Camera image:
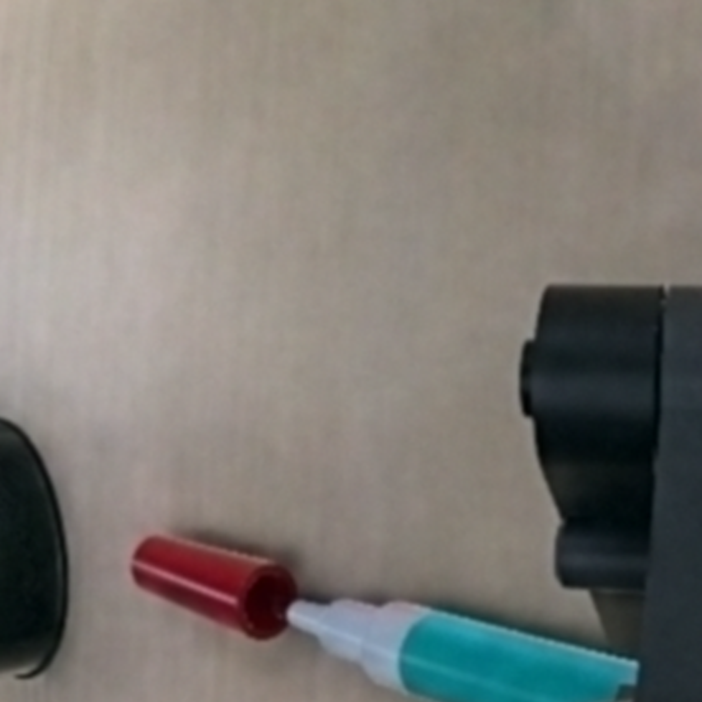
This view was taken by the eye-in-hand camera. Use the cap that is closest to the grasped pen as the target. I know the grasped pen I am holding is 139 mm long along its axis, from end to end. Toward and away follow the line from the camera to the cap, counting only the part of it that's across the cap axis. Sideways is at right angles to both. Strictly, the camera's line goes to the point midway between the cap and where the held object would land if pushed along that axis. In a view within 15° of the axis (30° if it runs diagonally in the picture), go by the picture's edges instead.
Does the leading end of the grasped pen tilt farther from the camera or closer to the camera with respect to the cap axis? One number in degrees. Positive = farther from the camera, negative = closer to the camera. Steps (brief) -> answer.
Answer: If it were straight, the grasped pen would be seen about 42° from end-on
It's seen about 41° from end-on
Its back end leans 42 - 41 = 1° closer to the camera, so its leading end points farther from the camera
Final answer: 1
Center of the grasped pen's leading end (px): [275, 605]
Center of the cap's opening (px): [268, 602]
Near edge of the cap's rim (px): [247, 595]
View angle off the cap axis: 42 degrees
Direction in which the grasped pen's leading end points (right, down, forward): [-0.67, -0.07, 0.74]

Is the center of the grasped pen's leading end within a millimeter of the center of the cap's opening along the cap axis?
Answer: Yes
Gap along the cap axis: 0.1 mm
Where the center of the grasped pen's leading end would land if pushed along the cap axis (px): [275, 605]
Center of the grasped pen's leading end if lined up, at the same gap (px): [269, 602]
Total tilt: 1 degree
